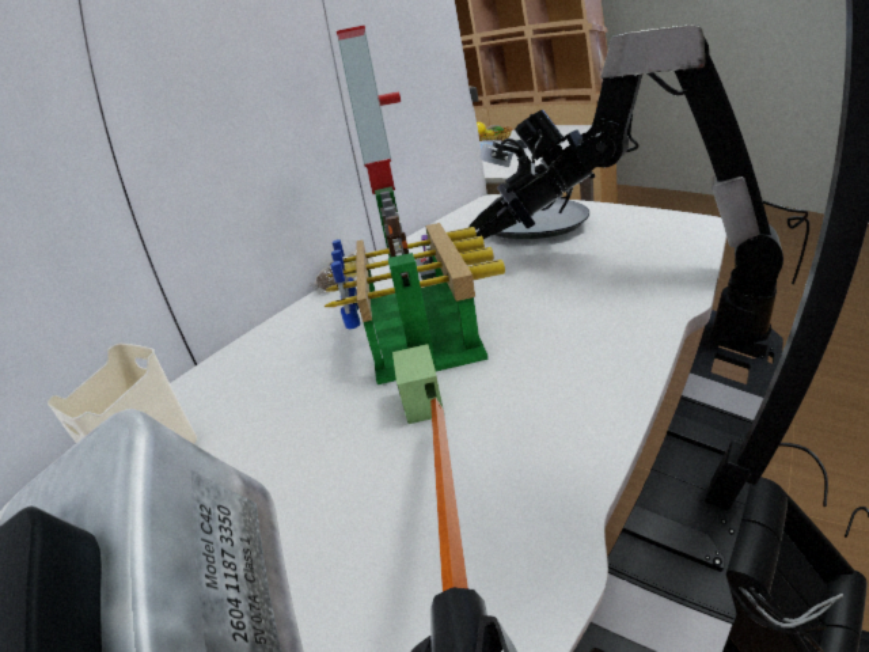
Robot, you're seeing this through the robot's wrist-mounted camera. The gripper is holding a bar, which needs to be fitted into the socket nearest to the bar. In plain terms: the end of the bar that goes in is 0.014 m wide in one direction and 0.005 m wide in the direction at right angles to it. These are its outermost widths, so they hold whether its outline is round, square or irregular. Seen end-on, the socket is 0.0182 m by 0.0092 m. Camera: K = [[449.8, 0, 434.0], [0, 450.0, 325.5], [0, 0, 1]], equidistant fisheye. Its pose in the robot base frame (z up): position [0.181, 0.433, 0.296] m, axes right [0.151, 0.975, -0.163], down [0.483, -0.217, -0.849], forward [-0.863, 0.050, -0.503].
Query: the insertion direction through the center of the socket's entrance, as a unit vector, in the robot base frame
[-1.00, 0.00, 0.00]

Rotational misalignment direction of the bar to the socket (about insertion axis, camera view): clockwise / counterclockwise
counterclockwise

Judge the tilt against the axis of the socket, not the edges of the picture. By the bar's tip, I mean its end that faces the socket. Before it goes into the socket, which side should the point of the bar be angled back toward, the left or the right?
It should be angled back toward the left.

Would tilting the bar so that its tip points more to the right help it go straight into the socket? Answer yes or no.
no

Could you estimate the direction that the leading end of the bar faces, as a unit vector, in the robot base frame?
[-0.93, 0.06, -0.36]

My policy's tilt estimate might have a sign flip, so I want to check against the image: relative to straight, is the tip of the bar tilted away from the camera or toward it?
The tip is tilted away from the camera.

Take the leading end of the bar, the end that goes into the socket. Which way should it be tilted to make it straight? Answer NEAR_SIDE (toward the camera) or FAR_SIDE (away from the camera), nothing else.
NEAR_SIDE

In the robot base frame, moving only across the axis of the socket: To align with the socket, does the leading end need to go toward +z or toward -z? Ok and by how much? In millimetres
+z, 2.1 mm

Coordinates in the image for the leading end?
[436, 400]

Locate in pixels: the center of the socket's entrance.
[430, 390]

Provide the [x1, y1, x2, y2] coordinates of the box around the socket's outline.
[424, 381, 437, 399]

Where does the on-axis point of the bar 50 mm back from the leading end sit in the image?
[438, 420]

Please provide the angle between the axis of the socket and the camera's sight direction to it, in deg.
38°

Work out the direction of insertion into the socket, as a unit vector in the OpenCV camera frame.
[-0.15, -0.48, 0.86]

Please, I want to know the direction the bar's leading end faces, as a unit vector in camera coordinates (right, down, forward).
[-0.03, -0.16, 0.99]

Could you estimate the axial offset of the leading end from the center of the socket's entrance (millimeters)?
13.8 mm
